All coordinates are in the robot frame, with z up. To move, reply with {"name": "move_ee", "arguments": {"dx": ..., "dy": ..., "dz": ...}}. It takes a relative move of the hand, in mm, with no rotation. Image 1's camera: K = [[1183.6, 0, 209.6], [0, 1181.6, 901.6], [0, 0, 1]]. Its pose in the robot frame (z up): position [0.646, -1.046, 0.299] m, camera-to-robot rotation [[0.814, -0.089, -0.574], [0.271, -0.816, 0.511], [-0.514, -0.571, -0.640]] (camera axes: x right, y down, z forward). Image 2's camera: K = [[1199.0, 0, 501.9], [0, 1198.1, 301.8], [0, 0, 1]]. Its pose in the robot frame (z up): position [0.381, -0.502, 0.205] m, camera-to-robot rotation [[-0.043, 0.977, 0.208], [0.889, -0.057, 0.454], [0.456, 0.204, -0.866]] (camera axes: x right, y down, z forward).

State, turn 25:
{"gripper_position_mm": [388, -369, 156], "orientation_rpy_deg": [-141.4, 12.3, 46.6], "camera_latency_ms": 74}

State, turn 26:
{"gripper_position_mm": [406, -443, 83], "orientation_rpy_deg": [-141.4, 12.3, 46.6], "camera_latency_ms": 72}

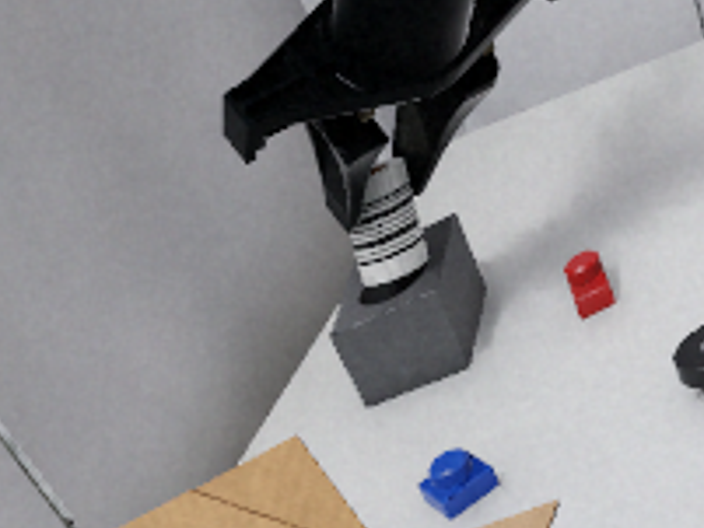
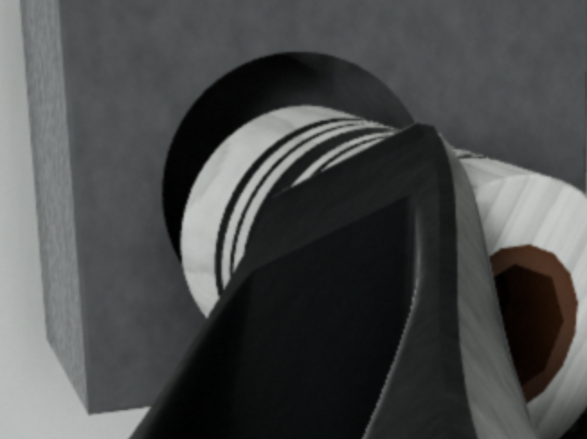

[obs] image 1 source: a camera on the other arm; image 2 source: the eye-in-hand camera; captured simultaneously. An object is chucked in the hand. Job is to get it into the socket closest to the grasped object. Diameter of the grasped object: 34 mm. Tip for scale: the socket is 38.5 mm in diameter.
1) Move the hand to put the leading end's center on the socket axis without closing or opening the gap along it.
{"name": "move_ee", "arguments": {"dx": -4, "dy": 2, "dz": 0}}
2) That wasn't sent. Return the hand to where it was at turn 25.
{"name": "move_ee", "arguments": {"dx": -18, "dy": 74, "dz": 73}}
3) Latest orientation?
[-141.4, 12.3, 46.6]
